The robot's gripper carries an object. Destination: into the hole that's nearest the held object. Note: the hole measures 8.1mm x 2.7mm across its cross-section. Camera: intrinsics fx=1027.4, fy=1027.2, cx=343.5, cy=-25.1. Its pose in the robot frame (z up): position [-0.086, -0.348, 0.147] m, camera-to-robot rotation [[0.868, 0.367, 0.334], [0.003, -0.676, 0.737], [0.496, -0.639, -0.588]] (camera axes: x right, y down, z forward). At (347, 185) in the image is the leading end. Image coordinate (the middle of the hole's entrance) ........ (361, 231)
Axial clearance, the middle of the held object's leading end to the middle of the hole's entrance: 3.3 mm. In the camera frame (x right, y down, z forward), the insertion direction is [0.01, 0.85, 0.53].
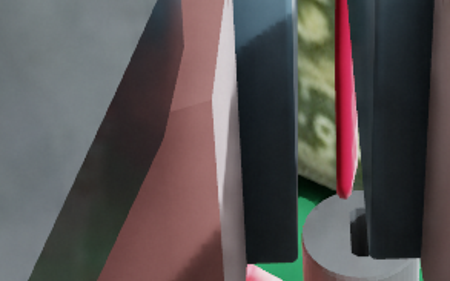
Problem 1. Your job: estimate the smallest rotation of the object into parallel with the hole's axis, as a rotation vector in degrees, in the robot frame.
[5, -1, 3]
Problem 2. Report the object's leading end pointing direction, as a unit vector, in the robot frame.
[0.47, -0.29, -0.83]
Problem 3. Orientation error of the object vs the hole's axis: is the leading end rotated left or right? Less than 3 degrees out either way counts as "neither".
neither
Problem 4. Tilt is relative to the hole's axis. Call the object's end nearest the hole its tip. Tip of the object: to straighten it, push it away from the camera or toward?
Away
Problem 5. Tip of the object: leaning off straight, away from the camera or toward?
Toward
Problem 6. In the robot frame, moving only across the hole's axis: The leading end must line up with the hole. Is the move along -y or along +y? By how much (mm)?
-y, 4.5 mm
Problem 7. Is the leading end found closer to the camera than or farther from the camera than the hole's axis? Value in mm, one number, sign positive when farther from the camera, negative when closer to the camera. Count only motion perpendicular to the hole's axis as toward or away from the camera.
4.6
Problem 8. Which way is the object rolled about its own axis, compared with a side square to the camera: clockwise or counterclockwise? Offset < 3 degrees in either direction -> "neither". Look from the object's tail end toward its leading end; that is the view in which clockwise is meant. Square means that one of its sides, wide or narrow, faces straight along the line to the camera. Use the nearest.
clockwise
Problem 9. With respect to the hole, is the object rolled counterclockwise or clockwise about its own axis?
clockwise
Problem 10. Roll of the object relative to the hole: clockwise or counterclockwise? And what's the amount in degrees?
clockwise, 12 degrees
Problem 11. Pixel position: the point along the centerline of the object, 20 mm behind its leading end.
(347, 46)
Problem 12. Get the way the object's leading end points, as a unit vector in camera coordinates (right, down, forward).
[0.00, 0.90, 0.44]
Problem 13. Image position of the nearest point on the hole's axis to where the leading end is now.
(361, 212)
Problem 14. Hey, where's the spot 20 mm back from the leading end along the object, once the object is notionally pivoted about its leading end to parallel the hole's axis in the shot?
(345, 56)
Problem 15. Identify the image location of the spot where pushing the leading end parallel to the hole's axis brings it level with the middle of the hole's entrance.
(347, 204)
